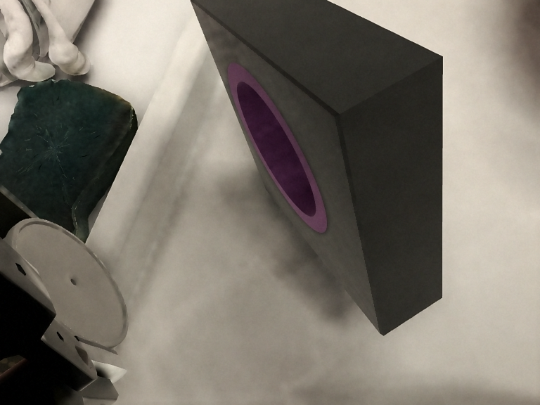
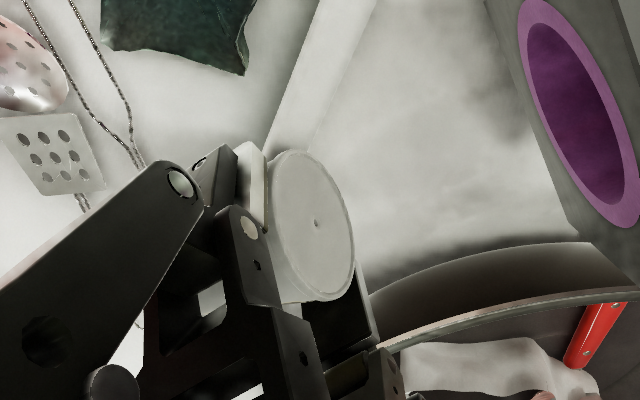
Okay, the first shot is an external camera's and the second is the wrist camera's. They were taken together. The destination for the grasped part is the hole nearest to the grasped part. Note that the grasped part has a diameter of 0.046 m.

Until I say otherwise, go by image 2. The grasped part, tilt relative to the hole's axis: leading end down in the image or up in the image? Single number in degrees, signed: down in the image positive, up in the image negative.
5

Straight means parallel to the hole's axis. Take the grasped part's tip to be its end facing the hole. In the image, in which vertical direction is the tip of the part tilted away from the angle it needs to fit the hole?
Down

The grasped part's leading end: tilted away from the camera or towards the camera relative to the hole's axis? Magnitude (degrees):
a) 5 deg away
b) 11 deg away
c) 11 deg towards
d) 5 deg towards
c

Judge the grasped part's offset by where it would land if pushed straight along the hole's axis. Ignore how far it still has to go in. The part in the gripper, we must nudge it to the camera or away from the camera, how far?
To the camera, 4.9 mm.

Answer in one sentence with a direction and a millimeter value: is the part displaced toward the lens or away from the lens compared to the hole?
It is displaced 4.9 mm away from the lens.
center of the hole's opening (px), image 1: [274, 151]
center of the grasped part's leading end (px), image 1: [76, 279]
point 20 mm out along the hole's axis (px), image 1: [219, 182]
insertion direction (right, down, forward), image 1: [0.86, -0.49, 0.14]
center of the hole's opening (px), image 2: [569, 115]
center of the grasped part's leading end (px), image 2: [319, 221]
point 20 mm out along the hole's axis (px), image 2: [489, 149]
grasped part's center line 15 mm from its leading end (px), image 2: [278, 234]
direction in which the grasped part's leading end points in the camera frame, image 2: [0.85, -0.28, -0.45]
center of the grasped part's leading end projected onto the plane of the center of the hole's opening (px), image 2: [565, 118]
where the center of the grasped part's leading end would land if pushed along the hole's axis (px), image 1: [280, 164]
